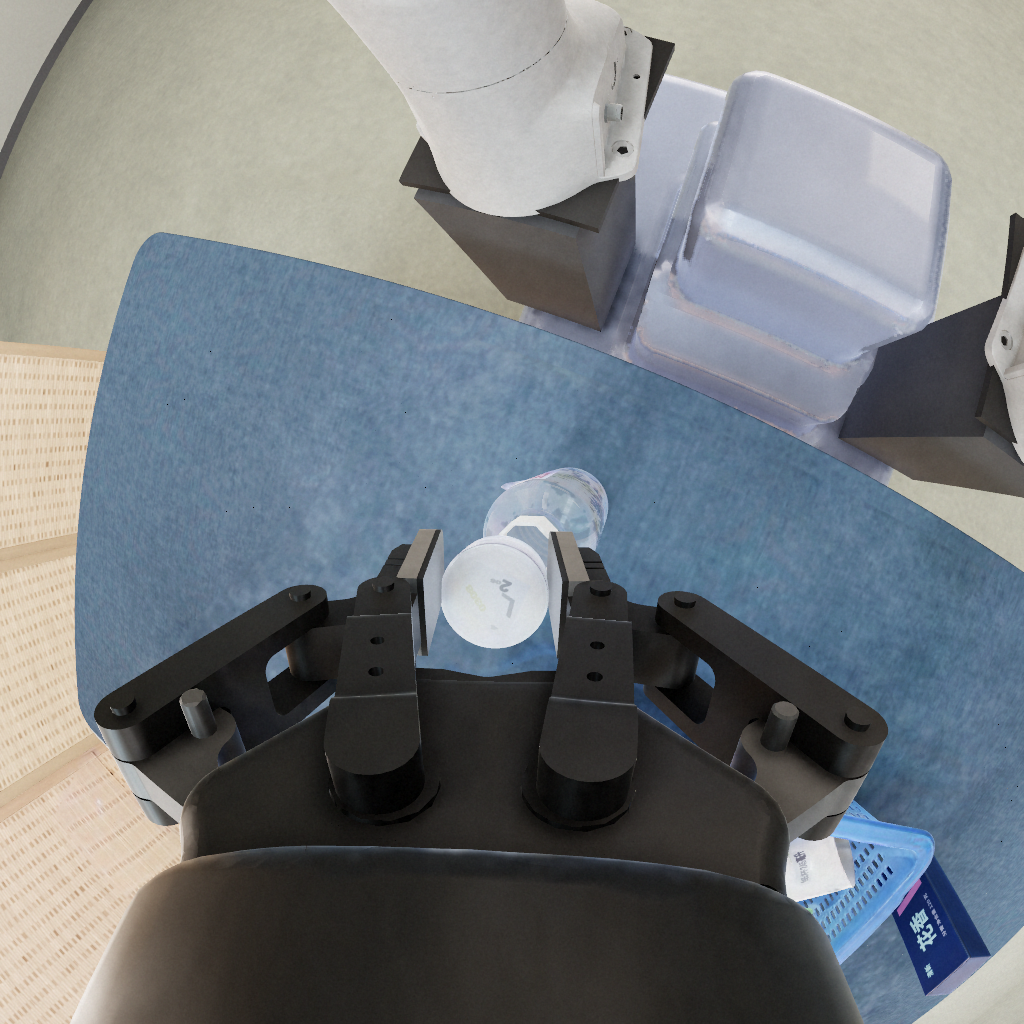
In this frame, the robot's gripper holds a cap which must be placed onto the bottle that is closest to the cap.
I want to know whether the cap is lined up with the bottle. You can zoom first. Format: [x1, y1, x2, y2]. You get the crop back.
[420, 480, 580, 640]
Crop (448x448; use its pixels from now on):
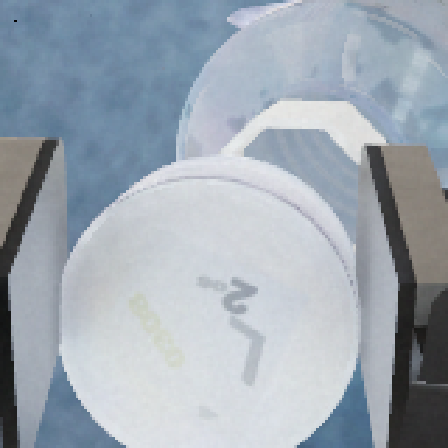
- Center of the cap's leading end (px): [223, 289]
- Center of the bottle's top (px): [290, 205]
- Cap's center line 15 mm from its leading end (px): [211, 315]
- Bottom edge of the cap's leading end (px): [223, 419]
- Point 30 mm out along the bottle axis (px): [241, 254]
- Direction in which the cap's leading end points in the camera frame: [0.07, -0.06, 1.00]
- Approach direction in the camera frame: [0.22, -0.13, 0.97]
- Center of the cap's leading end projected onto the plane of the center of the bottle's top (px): [285, 224]

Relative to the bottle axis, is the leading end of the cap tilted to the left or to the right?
Left

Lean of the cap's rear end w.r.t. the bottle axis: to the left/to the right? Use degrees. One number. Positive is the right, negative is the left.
9

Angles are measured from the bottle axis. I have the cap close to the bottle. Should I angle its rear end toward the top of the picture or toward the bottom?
Bottom

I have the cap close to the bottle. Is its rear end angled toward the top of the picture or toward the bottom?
Top

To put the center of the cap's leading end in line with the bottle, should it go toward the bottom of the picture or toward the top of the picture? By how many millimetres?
Up, 2.7 mm

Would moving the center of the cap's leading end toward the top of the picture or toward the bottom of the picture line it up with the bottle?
Up
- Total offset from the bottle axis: 2.8 mm
